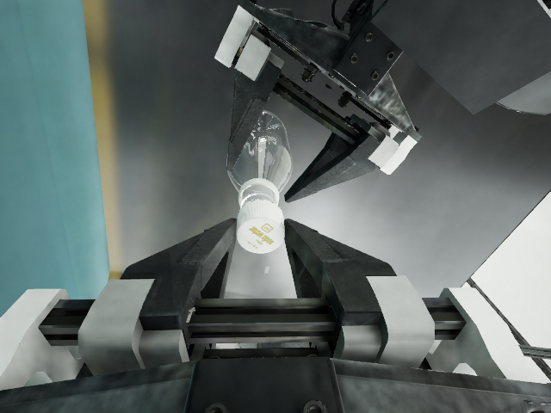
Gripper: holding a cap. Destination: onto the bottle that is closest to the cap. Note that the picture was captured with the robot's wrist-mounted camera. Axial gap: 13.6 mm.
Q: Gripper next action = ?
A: Move the cap 2 mm to the left and 4 mm further from the camera. Then slide it straight on.
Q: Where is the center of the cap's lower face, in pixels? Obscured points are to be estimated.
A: (260, 218)
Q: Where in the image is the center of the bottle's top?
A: (258, 212)
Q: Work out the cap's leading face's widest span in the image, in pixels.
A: 46
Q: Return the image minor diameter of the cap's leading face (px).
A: 37
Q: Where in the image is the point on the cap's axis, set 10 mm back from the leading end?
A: (260, 227)
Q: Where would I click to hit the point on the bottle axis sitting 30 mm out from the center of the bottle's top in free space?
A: (257, 239)
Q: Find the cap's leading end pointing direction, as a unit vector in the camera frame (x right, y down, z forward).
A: [-0.05, -0.55, 0.83]
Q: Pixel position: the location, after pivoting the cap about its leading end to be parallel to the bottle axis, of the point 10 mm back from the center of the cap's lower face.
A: (260, 227)
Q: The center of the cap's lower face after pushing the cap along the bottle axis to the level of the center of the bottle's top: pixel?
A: (260, 207)
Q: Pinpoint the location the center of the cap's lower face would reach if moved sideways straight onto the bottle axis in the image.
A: (258, 223)
